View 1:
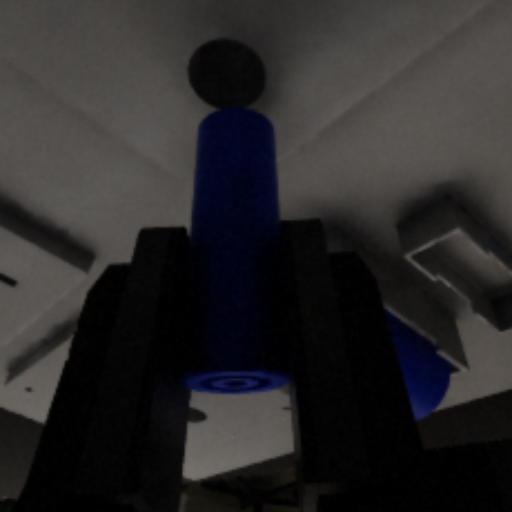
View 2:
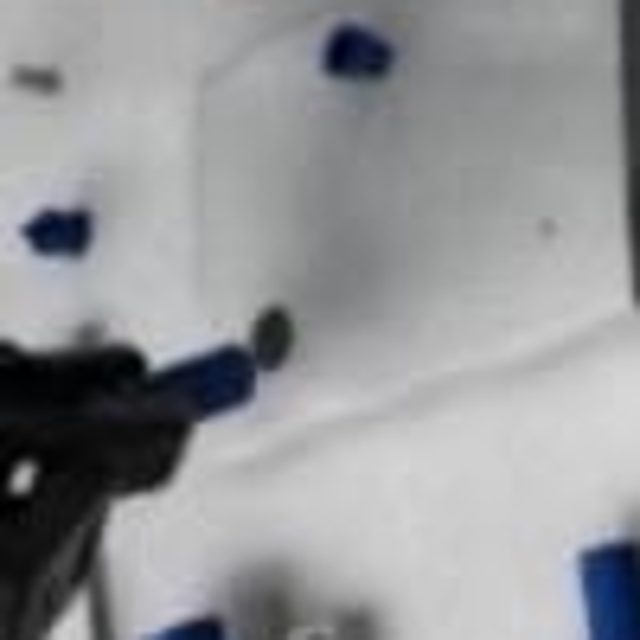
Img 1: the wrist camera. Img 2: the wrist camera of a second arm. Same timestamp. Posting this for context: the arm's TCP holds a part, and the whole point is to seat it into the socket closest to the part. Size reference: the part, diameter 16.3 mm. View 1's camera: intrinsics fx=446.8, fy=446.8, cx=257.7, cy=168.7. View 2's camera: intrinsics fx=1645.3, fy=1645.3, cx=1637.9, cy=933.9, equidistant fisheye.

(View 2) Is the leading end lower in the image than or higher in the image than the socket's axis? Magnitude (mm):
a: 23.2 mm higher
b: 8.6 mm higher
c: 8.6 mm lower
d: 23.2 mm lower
c
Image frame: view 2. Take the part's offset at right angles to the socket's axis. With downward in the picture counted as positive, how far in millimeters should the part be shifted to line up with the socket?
-8.6 mm
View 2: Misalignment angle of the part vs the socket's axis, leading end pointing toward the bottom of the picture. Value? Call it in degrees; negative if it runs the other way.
-15
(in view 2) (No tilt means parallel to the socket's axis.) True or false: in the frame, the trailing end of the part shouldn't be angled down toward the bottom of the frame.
True
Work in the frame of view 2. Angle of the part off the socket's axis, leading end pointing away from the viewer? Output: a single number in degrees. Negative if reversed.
-2
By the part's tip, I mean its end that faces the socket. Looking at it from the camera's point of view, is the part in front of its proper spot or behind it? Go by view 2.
behind
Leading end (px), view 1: (236, 133)
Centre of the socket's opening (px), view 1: (226, 76)
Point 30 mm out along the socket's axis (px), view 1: (201, 162)
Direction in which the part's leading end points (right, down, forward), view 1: [-0.03, -0.80, 0.60]
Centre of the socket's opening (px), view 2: (270, 339)
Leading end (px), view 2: (237, 374)
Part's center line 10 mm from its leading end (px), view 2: (209, 385)
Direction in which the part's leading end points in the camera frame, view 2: [0.09, -0.50, 0.86]
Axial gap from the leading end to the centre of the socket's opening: 9.2 mm
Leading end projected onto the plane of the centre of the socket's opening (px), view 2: (263, 374)
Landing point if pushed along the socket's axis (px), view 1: (241, 110)
